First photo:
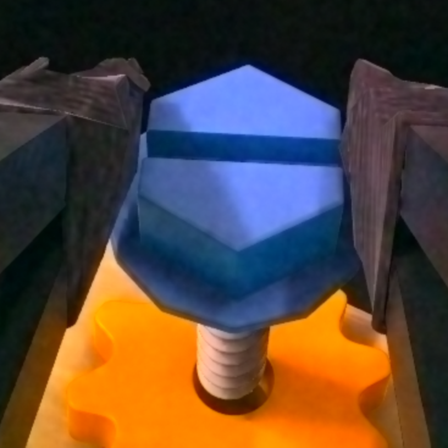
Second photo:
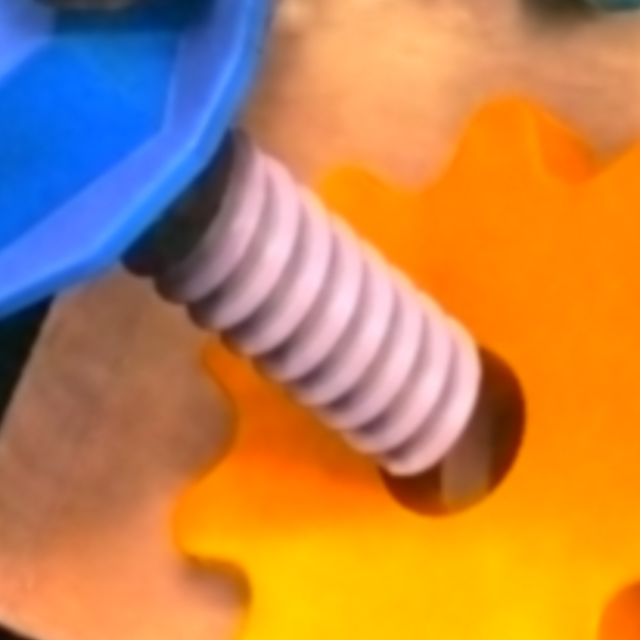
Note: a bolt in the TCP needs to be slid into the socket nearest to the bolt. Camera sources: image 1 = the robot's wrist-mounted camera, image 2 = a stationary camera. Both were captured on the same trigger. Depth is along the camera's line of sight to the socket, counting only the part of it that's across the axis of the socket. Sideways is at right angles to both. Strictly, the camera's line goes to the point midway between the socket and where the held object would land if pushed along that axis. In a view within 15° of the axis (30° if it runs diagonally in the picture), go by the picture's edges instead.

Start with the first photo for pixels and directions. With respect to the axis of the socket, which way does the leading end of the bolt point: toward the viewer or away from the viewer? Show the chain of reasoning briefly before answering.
If it were straight, the bolt would be seen about 34° from end-on
It's seen about 24° from end-on
Its rear end leans 34 - 24 = 10° toward the viewer, so its leading end points away from the viewer
=> Away

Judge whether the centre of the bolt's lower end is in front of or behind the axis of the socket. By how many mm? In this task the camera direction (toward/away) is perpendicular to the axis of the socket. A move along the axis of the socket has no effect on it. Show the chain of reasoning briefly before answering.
The first photo: leading end at (231, 364), socket at (233, 376)
The second photo: leading end at (427, 412), socket at (448, 431)
Let g be the gap along the axis, d the offset away from the first photo's camera, and s the offset to the right in the first photo
s ≈ -0.5 mm
In the first photo it looks 1.7 mm out along the axis: 0.55 g + 0.83 d = 1.7
In the second photo it looks 2.0 mm out along the axis: 0.62 g - 0.34 d + 0.71 s = 2.0
Solving: g = 3.6 mm, d = -0.3 mm
=> 0.3 mm in front

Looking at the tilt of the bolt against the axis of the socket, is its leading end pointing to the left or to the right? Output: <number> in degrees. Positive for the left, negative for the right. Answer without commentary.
-1
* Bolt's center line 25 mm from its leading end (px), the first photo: (236, 288)
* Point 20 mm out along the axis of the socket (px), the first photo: (242, 299)
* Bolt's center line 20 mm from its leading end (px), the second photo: (279, 288)
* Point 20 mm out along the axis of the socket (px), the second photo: (291, 355)
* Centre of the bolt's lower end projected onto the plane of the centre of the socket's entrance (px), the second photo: (454, 425)
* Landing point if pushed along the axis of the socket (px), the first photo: (230, 378)
